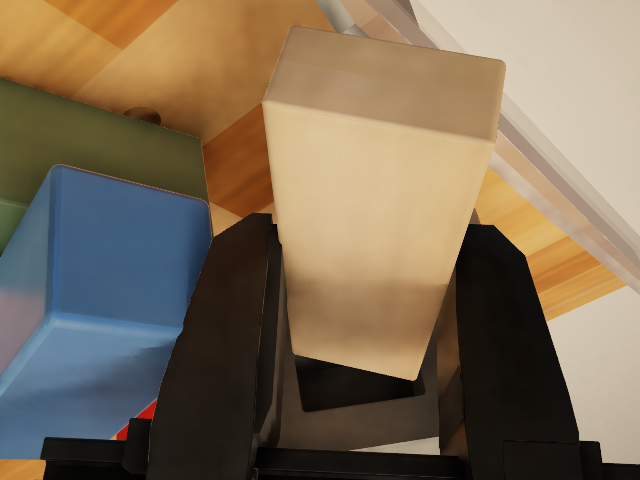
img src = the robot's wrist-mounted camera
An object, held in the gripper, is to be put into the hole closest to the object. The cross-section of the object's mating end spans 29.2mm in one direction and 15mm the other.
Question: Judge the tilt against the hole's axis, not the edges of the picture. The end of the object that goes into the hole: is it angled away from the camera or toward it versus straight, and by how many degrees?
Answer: Away from the camera, 2°
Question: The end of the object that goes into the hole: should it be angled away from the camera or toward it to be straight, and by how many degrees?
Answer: Toward the camera, 2°
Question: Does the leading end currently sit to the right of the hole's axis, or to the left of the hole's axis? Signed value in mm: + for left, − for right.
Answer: 1
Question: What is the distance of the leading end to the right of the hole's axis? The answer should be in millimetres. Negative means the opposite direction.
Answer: -1
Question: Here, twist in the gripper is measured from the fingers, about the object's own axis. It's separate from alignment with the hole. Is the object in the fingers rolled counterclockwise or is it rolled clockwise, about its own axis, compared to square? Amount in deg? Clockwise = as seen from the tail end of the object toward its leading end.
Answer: 11 degrees clockwise
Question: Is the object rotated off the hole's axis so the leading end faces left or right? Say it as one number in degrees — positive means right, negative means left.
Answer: 1
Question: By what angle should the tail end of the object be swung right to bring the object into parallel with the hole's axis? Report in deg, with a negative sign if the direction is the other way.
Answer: 1
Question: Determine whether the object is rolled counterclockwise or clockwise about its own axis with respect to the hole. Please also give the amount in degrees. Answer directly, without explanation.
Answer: 23 degrees clockwise
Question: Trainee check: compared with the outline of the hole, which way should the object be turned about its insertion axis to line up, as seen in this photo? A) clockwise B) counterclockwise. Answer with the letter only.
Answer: B
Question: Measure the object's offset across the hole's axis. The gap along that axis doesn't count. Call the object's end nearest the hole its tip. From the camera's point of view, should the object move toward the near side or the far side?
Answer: Toward the near side.
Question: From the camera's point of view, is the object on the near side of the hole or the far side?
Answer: The far side.
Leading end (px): (359, 339)
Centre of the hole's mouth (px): (359, 372)
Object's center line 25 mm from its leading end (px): (365, 291)
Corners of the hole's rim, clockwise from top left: (293, 351), (411, 335), (426, 394), (302, 413)
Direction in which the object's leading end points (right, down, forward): [0.00, 0.52, 0.86]
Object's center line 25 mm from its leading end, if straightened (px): (367, 287)
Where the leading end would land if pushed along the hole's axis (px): (356, 357)
